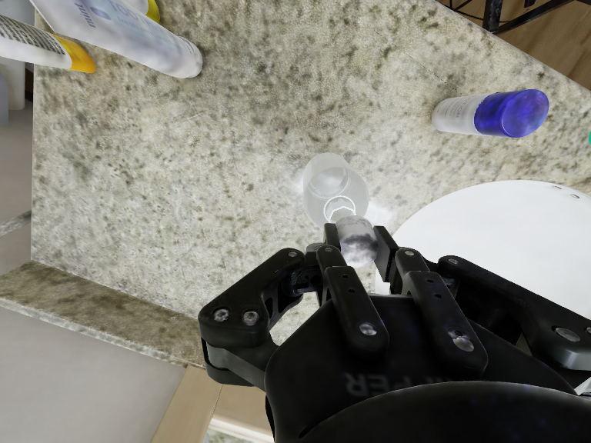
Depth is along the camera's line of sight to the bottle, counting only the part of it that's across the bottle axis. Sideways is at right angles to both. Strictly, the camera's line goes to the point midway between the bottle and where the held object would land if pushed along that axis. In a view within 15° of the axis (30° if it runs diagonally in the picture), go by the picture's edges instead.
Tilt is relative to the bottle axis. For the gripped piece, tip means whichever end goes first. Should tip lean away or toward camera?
away
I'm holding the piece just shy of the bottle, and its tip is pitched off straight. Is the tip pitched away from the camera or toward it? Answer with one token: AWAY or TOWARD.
TOWARD
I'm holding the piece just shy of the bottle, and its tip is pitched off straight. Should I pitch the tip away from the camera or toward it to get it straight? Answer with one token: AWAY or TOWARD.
AWAY
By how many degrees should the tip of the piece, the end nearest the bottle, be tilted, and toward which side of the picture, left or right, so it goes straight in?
4.9° to the left
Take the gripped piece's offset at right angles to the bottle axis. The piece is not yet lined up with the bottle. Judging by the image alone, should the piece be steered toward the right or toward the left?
Toward the left
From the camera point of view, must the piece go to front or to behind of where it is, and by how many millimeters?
To front, 2.7 mm
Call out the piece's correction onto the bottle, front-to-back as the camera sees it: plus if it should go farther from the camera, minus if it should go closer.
-2.7 mm
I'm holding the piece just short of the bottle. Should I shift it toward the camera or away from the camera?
I should shift it toward the camera.
